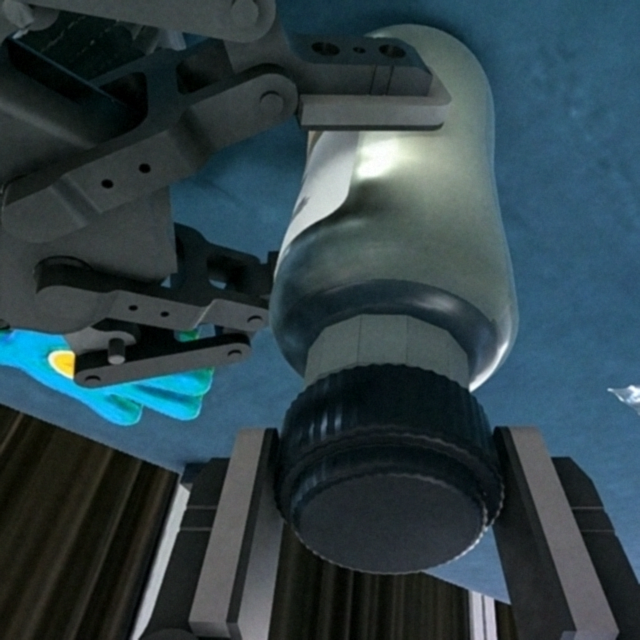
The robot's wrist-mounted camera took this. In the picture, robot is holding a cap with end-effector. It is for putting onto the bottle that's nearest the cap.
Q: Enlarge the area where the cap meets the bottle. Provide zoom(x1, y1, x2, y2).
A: zoom(250, 280, 580, 610)
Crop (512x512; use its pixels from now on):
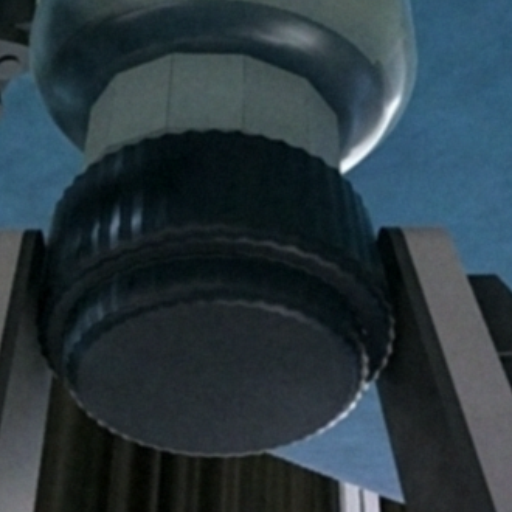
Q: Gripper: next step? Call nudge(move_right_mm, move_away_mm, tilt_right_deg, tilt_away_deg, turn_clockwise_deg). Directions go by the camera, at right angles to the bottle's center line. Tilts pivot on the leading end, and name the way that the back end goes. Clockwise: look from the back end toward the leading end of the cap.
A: nudge(0.1, 1.6, -5, 12, 0)
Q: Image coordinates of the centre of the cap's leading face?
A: [207, 244]
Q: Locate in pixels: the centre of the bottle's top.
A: [209, 202]
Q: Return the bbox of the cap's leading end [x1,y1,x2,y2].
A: [48, 124, 370, 338]
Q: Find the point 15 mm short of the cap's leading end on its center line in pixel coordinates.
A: [213, 345]
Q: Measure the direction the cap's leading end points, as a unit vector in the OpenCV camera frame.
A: [0.05, -0.61, 0.79]
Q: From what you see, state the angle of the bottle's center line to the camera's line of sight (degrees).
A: 59
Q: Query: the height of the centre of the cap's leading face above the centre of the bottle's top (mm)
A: 7
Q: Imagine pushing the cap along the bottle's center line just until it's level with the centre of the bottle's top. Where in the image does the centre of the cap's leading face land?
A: [209, 196]
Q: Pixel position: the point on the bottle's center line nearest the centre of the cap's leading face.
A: [207, 249]
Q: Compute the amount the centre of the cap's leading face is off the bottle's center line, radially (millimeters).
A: 2
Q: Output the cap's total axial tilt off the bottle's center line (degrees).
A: 13
